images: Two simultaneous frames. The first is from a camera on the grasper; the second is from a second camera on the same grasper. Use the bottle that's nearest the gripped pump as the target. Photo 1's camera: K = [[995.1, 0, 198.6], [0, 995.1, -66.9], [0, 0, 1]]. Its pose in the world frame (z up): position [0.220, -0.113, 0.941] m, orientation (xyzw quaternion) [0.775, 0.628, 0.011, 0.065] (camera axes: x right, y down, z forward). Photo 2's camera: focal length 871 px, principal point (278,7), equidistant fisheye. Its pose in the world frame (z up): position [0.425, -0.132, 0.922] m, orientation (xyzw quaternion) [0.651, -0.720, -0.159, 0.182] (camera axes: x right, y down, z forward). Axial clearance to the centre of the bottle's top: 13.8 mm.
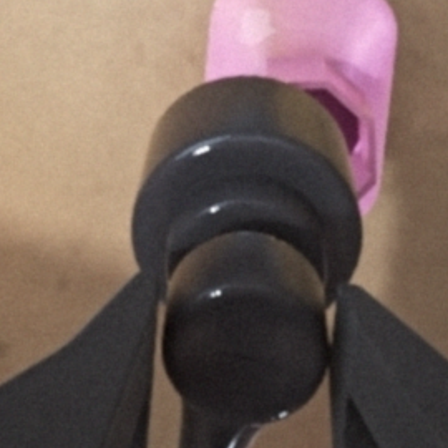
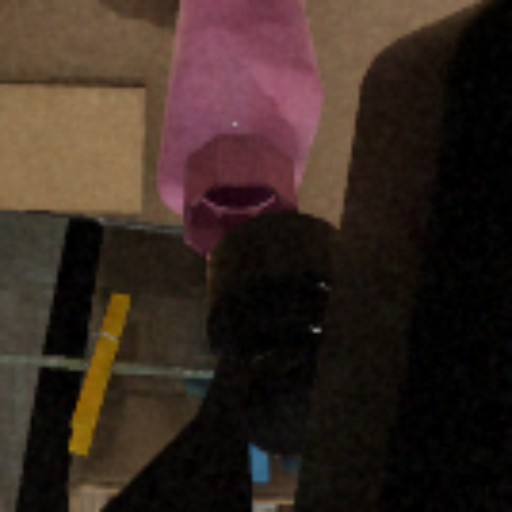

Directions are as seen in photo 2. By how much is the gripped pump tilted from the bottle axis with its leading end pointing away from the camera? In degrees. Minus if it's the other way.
7

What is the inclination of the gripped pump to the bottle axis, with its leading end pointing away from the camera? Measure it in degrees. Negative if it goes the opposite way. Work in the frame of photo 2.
7

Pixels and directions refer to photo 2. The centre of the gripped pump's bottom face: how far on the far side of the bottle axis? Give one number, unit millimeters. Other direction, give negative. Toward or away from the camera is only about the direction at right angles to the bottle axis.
3

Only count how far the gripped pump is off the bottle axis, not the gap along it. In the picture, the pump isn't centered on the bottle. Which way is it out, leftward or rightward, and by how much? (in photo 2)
Rightward, 9 mm
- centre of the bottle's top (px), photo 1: (300,154)
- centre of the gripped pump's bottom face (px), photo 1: (246,171)
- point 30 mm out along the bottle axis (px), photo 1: (308,219)
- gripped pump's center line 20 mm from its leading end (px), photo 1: (246,233)
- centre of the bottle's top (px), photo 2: (239,225)
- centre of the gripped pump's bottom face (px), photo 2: (281,272)
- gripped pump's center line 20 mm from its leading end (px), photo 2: (287,328)
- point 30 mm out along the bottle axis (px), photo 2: (242,316)
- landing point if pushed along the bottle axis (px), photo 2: (278,233)
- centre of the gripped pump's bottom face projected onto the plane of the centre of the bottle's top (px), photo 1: (248,144)
